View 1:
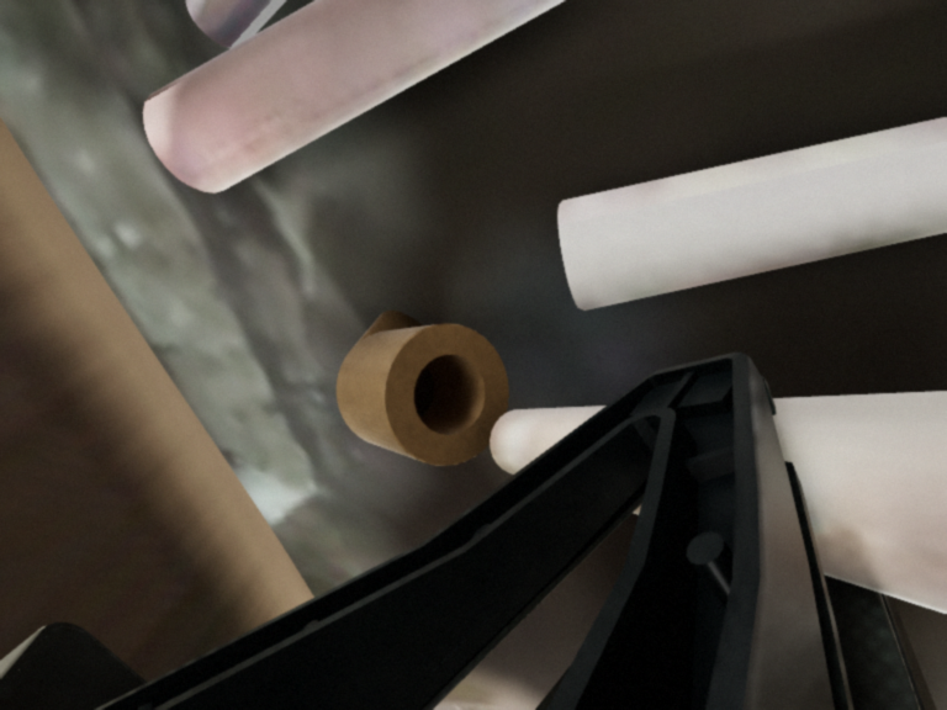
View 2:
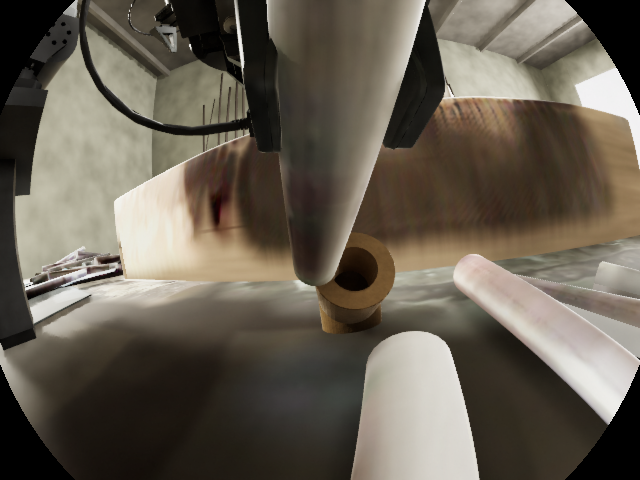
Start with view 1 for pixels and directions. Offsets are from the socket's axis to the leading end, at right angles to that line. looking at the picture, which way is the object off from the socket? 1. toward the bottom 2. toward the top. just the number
1

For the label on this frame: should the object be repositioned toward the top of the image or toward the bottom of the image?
Top

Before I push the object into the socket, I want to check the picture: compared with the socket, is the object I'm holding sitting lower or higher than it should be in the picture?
lower

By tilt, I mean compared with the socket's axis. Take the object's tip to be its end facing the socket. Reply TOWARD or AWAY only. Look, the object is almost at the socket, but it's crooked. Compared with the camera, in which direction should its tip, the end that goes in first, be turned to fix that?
TOWARD

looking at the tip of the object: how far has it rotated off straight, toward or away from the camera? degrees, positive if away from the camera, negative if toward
+7°

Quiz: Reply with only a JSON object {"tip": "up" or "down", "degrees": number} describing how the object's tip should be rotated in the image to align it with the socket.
{"tip": "up", "degrees": 3}

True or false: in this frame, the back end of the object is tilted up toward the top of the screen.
True

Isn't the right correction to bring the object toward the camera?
Yes

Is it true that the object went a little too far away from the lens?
Yes

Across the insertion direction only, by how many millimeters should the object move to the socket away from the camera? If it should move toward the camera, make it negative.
-11.7 mm
